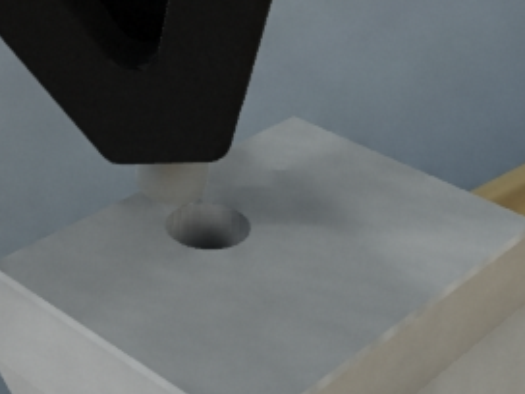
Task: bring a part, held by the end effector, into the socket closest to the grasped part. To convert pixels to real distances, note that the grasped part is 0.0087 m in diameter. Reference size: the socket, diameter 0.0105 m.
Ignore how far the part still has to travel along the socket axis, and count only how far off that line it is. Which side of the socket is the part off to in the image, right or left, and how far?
Left, 4.7 mm
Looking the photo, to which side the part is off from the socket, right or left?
Left
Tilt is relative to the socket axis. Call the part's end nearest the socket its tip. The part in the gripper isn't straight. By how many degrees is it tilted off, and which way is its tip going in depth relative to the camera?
11°, tip away from the camera
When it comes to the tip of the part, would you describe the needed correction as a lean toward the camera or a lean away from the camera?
Toward
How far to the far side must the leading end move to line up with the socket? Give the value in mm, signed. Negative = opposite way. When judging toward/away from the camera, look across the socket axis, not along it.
-1.3
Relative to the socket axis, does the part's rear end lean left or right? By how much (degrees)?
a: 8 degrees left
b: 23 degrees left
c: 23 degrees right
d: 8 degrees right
d
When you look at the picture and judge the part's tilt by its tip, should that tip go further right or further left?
The tip should go further right.
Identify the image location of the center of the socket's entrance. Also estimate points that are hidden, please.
(207, 225)
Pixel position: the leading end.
(170, 180)
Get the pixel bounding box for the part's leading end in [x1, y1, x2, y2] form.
[135, 156, 206, 205]
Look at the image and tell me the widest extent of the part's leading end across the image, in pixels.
72
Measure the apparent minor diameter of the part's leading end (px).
47
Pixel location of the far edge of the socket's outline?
(208, 203)
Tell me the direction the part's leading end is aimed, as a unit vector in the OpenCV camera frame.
[-0.18, 0.80, 0.57]
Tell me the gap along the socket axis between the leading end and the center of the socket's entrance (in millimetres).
5.4
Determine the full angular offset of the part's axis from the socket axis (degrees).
14
